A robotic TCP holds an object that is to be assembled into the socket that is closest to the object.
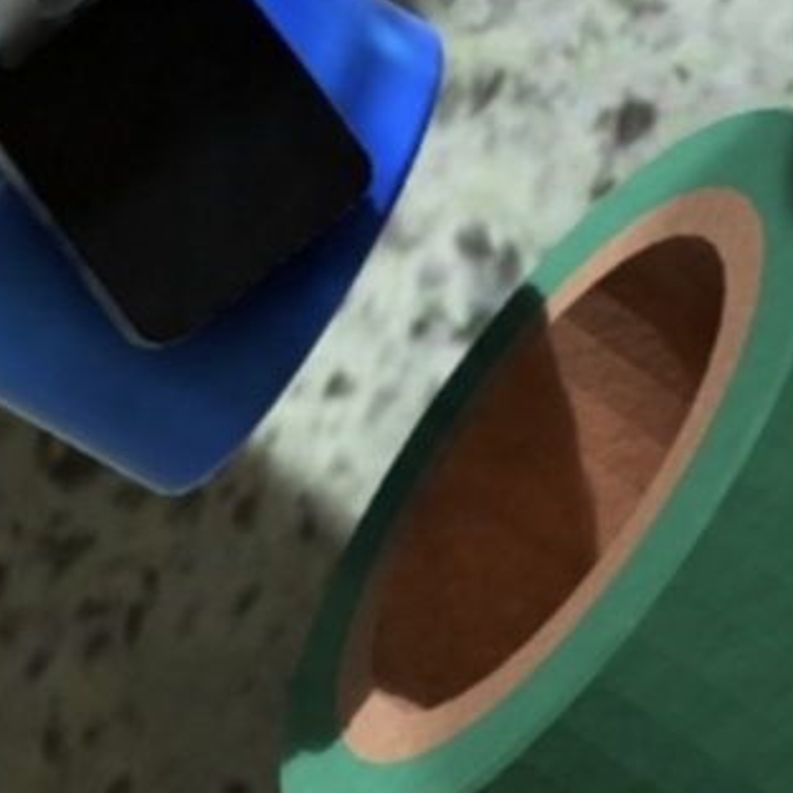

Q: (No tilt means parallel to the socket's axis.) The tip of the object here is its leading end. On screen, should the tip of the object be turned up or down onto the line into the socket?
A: down
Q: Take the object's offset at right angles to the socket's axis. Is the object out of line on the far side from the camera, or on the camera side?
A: On the far side from the camera, 16.0 mm.
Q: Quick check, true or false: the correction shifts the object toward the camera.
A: True
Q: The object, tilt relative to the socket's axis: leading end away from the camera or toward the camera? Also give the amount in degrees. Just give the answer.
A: Toward, 5 degrees
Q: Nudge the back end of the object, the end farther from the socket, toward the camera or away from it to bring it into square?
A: Toward the camera
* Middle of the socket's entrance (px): (544, 471)
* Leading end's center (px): (308, 266)
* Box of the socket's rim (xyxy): [372, 234, 725, 713]
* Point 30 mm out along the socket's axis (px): (231, 256)
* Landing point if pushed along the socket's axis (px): (509, 405)
